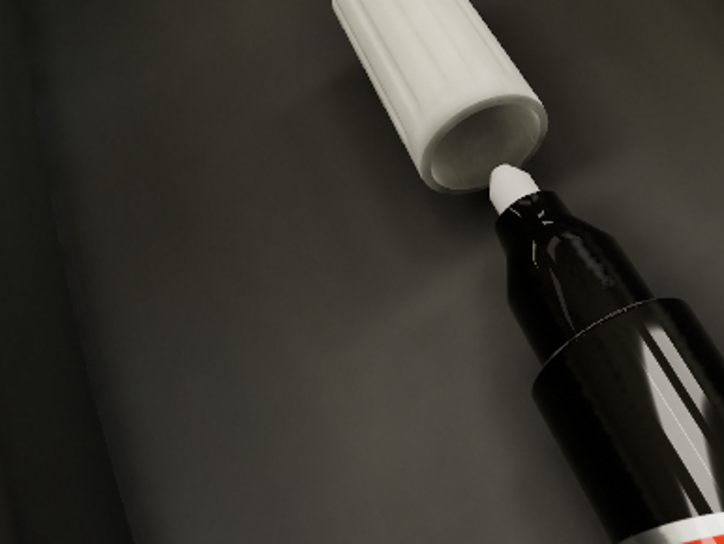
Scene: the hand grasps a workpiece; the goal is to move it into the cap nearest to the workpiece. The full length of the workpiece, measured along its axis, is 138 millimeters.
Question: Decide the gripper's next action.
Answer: It's lined up and straight, so guide it straight in.
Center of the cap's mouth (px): (486, 148)
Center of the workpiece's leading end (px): (498, 168)
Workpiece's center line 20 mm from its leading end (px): (604, 341)
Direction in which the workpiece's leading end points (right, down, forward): [-0.45, -0.80, 0.41]
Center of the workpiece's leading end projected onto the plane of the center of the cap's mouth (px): (481, 140)
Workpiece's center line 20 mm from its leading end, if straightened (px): (602, 342)
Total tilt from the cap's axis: 1°
